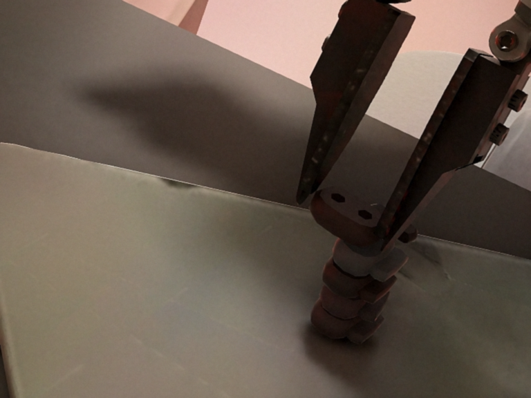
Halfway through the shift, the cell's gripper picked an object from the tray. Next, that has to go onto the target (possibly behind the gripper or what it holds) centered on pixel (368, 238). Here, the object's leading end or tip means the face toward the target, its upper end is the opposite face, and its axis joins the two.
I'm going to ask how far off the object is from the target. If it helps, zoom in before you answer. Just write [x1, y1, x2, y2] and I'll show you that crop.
[230, 160, 440, 370]
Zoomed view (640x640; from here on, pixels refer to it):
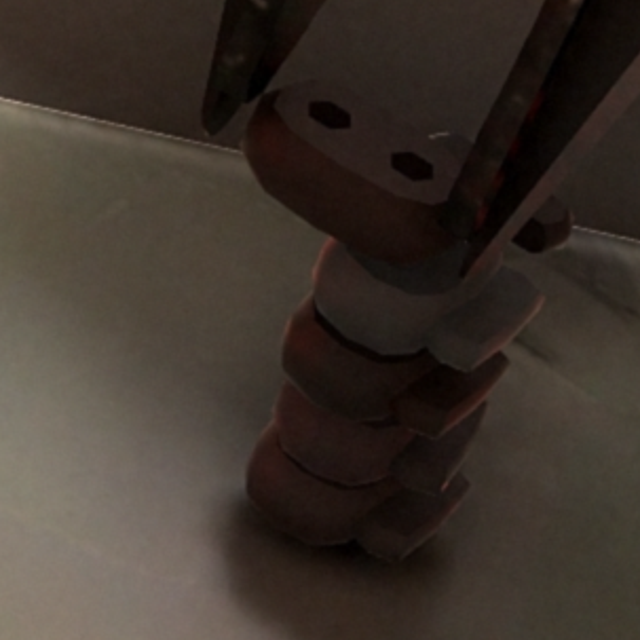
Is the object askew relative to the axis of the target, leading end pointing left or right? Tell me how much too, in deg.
Right, 1.4°
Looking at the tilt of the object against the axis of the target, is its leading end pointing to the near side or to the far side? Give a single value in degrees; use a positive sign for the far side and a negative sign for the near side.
-0.2
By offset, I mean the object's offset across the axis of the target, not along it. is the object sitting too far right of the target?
no
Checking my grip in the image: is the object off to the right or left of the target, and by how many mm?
Left, 7.8 mm
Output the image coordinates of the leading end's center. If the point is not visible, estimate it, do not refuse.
(344, 202)
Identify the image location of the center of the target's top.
(422, 237)
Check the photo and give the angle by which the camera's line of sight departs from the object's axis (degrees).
57.1°
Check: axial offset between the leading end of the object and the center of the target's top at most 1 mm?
Yes
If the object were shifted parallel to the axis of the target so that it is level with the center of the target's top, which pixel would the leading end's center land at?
(342, 207)
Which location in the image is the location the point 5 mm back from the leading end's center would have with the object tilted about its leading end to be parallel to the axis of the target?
(364, 160)
